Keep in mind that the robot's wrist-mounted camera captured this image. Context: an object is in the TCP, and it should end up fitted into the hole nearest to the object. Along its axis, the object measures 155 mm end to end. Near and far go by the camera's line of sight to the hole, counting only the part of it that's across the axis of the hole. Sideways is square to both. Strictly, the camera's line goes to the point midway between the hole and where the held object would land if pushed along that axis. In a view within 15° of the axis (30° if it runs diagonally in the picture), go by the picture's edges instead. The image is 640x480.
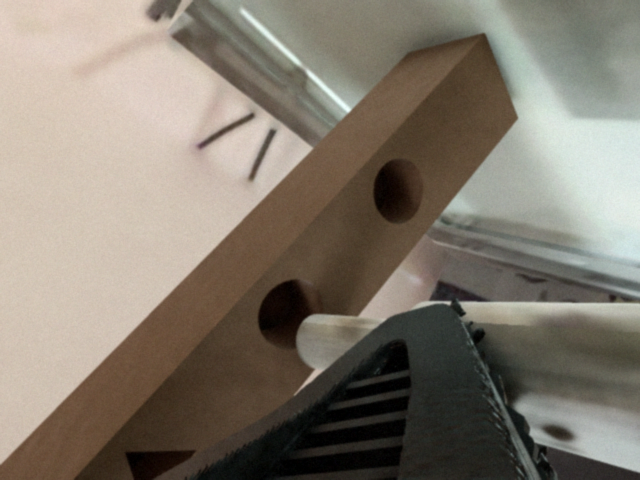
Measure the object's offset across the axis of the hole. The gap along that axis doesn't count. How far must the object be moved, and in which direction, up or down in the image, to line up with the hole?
2.7 mm up

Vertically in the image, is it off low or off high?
Low

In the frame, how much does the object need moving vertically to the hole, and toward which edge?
2.7 mm, toward the top edge

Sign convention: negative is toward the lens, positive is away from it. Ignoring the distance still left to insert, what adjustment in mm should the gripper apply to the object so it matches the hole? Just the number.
-9.2

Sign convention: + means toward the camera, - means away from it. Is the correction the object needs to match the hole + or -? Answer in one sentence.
The correction is +.

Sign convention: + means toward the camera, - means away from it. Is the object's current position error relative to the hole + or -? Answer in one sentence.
The error is -.

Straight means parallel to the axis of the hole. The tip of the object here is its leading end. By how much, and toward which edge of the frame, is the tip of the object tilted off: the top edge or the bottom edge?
13.9° toward the bottom edge
